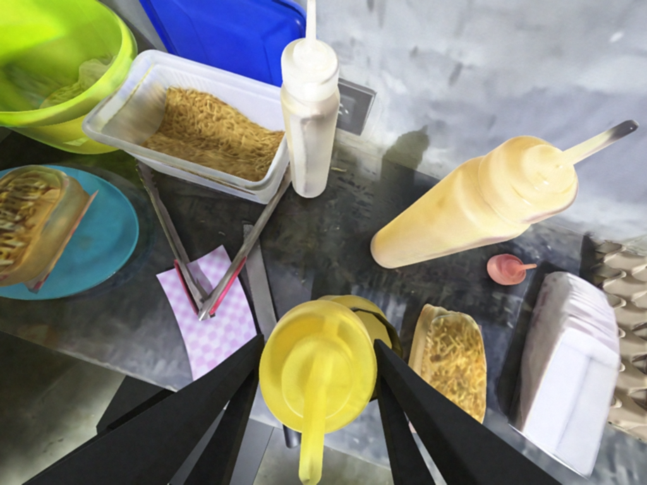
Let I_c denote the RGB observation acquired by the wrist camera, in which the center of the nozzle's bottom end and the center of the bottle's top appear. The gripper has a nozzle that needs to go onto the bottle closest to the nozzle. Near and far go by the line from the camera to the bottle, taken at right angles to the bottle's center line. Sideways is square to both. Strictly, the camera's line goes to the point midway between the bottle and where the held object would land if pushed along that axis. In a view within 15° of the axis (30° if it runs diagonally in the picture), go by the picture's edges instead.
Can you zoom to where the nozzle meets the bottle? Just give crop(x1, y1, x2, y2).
crop(190, 205, 470, 485)
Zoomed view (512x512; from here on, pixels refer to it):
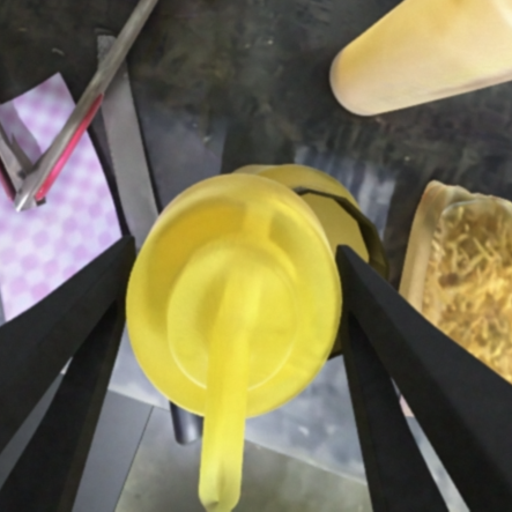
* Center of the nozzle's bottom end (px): [235, 270]
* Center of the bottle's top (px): [315, 271]
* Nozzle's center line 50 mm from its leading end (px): [222, 468]
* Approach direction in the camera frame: [-0.08, 0.26, 0.96]
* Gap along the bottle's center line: 12.9 mm
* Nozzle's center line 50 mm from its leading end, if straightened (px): [254, 367]
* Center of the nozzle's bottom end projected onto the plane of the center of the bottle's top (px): [233, 258]

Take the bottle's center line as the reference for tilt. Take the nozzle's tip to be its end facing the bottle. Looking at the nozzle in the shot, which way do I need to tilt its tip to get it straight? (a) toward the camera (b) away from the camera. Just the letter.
b

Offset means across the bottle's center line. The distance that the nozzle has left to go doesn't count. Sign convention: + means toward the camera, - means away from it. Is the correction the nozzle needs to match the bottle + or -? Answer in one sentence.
The correction is -.

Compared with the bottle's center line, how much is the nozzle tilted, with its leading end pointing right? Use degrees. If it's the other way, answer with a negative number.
12.5
